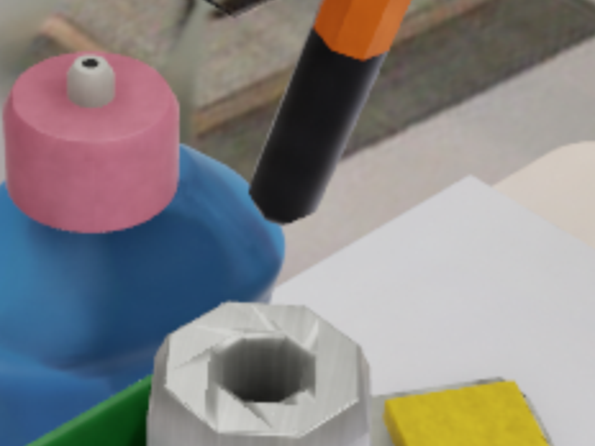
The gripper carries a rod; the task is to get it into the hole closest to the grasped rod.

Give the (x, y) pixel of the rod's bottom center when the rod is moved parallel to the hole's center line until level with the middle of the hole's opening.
(267, 370)
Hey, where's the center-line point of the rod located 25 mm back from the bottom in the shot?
(345, 47)
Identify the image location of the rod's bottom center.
(277, 208)
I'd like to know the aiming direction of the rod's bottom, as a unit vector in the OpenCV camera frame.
[-0.25, 0.56, 0.79]
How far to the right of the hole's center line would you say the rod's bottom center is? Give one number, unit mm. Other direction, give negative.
1
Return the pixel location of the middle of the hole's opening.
(262, 365)
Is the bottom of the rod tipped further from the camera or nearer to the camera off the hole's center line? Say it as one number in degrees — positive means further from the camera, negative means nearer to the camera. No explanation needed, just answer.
15
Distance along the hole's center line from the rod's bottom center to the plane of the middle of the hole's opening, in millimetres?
22 mm
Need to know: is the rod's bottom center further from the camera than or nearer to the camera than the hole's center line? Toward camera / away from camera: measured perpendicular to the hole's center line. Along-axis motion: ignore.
nearer
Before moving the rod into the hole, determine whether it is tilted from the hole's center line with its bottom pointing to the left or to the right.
left
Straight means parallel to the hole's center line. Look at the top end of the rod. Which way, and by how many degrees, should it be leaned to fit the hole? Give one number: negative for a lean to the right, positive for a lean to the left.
+12°
